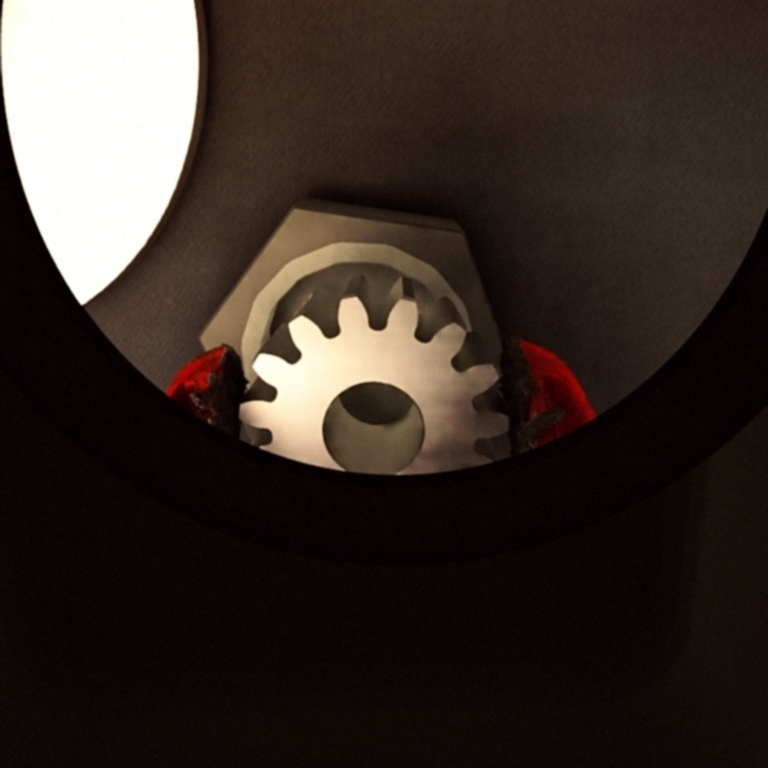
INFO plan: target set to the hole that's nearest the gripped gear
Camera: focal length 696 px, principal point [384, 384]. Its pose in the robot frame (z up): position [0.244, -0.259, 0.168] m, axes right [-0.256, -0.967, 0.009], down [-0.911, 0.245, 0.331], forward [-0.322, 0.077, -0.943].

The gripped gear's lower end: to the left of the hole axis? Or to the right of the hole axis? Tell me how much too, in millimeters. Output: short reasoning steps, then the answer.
Leading end at [377, 386], hole at [359, 359]
Gap along the axis ≈ 22.5 mm
Pushed straight in, it lands at [377, 352]
Its miss has a component of 18.0 px to the right
Scale that way ≈ 4.55 px/mm
Offset = 18.0 / 4.55 = 4.0 mm
=> right, 4.0 mm

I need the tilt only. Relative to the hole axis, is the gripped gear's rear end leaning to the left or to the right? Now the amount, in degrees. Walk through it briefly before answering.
Leading end at [377, 386]
20 mm back along its center line: [374, 420]
If it were straight, that would be at [377, 427]
The difference has a component of 3.4 px to the left
At about 6.19 px/mm, that's 3.4 / 6.19 = 0.5 mm
Its rear end leans asin(0.5 / 20) = 1° that way, so its leading end points to the right
=> left, 1°

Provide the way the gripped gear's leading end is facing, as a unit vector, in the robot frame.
[-0.07, -0.01, -1.00]

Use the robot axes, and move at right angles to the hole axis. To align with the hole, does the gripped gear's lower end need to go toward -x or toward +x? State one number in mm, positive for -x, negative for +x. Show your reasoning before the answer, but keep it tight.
Move to the right ≈ -4.0 mm, along [-0.30, -0.95, 0.00]
Move further from the camera ≈ 2.0 mm, along [-0.95, 0.30, 0.00]
x: -4.0 × -0.3 + 2.0 × -0.95 = -0.7 mm
=> +0.7

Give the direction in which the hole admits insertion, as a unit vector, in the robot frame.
[0.00, 0.00, -1.00]

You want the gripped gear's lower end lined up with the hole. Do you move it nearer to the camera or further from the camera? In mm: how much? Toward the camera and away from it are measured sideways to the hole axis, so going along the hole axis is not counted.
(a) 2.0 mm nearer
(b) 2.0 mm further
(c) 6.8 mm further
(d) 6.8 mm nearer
b

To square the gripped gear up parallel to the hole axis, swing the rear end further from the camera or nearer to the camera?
further

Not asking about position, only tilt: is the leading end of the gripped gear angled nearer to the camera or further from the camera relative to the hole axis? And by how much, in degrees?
further, 4°

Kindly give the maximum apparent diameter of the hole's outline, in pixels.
197 px

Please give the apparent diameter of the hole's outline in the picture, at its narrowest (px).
187 px

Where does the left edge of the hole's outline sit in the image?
[259, 355]

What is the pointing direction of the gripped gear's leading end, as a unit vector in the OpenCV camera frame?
[0.01, -0.27, 0.96]

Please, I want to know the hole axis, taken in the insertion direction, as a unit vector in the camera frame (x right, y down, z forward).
[-0.01, -0.33, 0.94]

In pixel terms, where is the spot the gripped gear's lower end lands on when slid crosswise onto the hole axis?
[356, 395]
